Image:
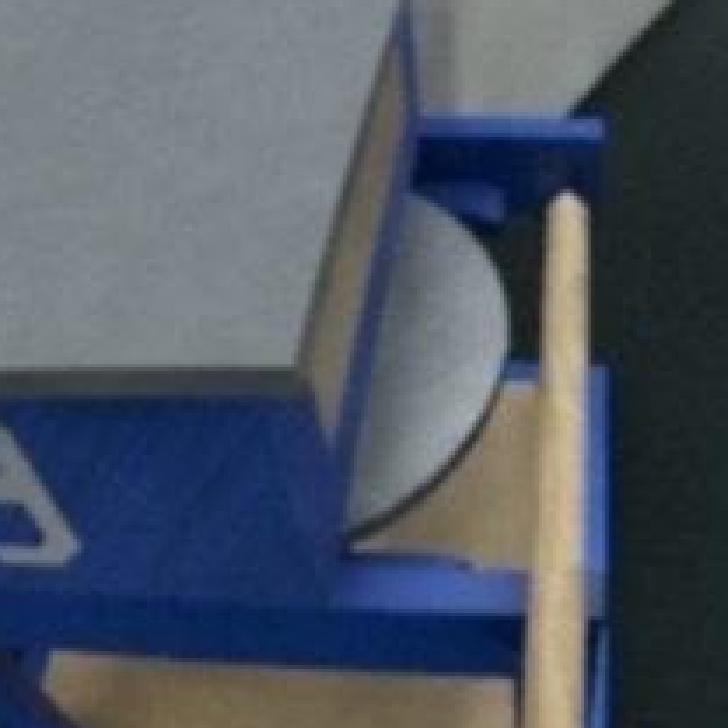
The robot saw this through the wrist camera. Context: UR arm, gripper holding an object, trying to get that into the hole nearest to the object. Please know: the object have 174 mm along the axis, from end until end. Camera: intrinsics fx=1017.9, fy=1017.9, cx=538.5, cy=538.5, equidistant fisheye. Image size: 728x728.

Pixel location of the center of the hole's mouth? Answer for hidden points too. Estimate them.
(554,175)

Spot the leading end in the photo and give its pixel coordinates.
(567,198)

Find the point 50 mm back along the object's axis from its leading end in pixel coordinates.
(564,345)

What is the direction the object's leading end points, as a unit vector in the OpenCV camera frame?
[0.03, -0.78, 0.63]

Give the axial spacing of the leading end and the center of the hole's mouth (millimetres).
13.9 mm

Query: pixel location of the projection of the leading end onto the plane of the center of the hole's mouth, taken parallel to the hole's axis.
(569,161)

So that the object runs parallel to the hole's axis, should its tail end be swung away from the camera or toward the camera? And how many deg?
Away, 7 degrees

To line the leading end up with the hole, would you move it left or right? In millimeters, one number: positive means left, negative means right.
+3.2

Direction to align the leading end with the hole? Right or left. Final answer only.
Left

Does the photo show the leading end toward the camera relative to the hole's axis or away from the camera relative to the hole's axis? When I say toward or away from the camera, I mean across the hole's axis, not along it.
Toward

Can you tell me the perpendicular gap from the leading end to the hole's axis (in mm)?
5.4 mm
